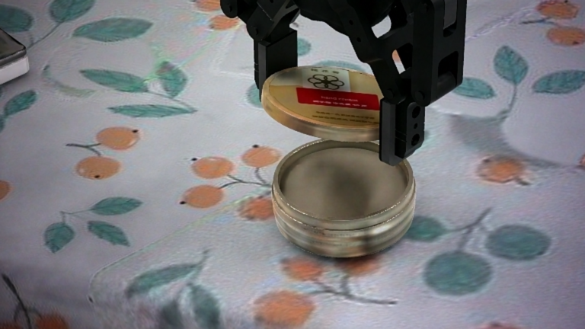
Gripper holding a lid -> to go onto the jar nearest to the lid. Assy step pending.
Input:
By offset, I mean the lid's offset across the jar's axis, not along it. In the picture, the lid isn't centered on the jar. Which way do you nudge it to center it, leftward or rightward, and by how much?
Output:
Rightward, 3.0 mm
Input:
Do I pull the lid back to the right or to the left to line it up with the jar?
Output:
right
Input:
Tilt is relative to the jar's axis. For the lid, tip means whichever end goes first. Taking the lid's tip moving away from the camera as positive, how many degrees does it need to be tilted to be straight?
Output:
11°
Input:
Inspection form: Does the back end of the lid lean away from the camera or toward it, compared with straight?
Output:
The back end leans 11° away from the camera.
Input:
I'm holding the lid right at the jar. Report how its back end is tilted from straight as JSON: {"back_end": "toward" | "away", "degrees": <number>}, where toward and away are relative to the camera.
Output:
{"back_end": "away", "degrees": 11}
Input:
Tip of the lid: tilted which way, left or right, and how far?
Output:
9° to the left
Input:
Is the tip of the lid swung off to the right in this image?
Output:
No.
